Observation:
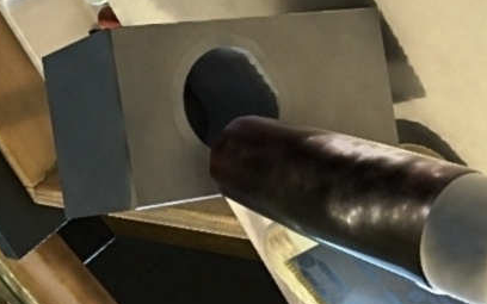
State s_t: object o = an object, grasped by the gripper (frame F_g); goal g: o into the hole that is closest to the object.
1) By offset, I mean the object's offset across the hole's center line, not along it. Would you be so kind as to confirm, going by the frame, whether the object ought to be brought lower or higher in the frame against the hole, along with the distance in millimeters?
Higher, 10 mm
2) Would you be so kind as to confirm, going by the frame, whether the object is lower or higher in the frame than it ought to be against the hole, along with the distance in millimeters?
Lower, 10 mm
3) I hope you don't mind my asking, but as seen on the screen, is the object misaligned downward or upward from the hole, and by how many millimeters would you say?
Downward, 10 mm
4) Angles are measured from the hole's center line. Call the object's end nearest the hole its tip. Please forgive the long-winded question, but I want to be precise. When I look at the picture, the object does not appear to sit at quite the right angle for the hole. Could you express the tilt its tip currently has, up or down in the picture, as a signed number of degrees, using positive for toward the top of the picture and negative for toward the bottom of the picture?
+19.2°
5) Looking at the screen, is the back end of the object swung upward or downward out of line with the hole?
downward
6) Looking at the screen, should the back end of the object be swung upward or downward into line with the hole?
upward
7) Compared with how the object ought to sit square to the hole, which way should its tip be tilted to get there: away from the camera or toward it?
Away from the camera
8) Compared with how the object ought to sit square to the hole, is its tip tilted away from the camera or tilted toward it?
Toward it
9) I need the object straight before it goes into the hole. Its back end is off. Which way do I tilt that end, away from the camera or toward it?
Toward the camera.
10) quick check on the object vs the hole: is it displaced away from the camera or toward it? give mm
toward the camera, 5 mm
